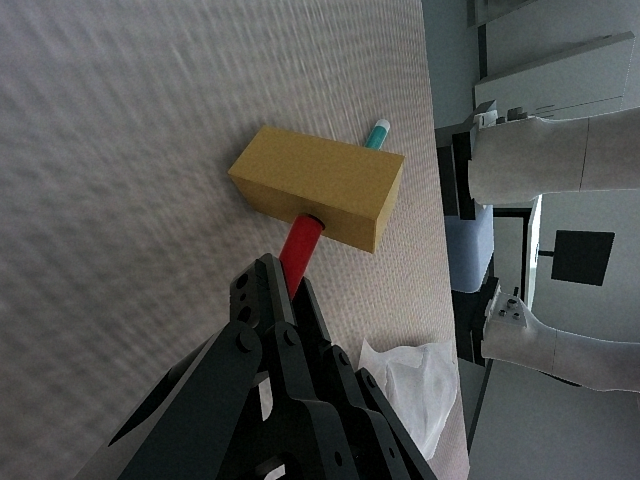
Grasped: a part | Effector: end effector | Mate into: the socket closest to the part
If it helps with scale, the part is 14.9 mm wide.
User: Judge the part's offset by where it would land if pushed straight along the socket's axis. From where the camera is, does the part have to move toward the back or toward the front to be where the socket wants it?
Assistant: back

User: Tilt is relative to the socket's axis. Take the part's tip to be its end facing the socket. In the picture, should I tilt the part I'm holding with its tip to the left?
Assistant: No
